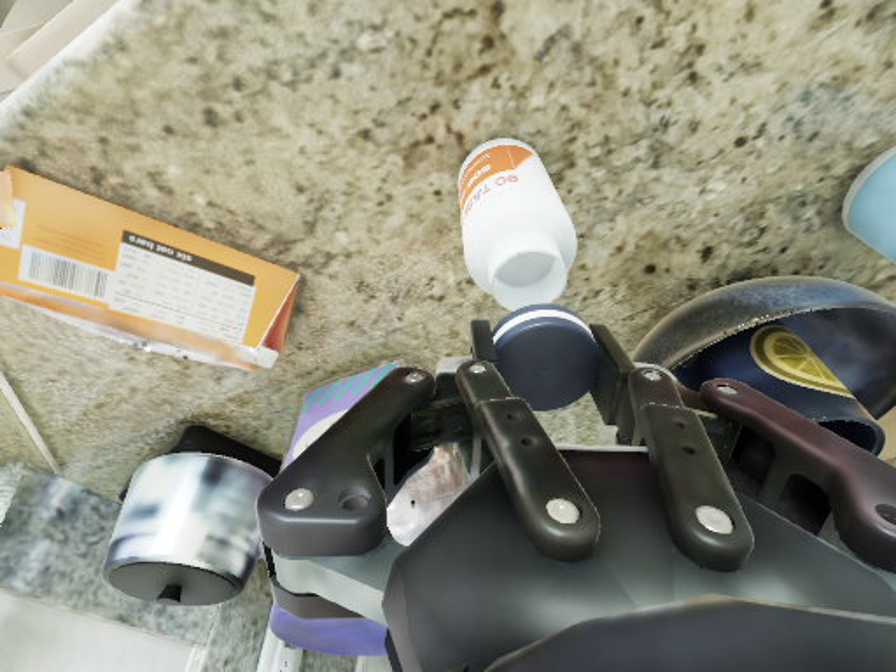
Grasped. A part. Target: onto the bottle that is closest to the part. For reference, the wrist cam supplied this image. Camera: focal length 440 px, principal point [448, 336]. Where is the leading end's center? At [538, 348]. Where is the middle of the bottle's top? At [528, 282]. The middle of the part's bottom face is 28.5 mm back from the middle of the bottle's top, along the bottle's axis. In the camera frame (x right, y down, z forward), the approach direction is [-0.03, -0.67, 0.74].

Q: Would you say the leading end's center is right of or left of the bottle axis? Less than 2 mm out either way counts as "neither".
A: left
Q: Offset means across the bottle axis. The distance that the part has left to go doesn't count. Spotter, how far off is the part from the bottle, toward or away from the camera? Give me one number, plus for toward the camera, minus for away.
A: -10.2 mm
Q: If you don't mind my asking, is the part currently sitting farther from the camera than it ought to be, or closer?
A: farther
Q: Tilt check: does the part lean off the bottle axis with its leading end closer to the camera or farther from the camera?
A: farther
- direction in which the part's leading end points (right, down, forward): [0.03, -0.54, 0.84]
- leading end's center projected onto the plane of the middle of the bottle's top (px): [527, 302]
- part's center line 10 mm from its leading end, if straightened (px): [543, 367]
